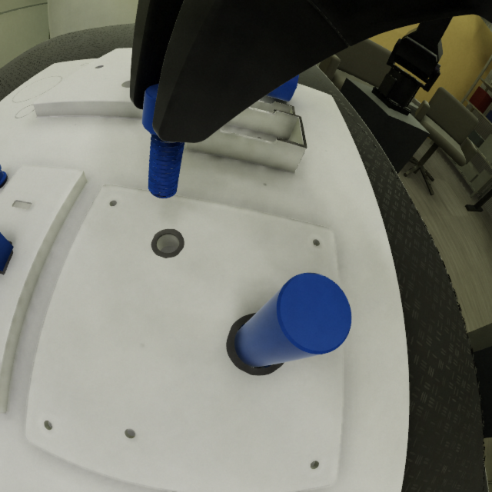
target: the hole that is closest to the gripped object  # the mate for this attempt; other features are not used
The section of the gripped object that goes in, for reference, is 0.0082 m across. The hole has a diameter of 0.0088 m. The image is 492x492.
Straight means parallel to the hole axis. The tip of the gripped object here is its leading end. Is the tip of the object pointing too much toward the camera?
Yes
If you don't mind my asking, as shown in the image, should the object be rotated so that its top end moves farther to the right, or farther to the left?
Its top end should move 6.6° farther to the left.
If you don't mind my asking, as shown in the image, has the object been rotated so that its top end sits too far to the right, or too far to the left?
Its top end sits 6.6° too far to the right.
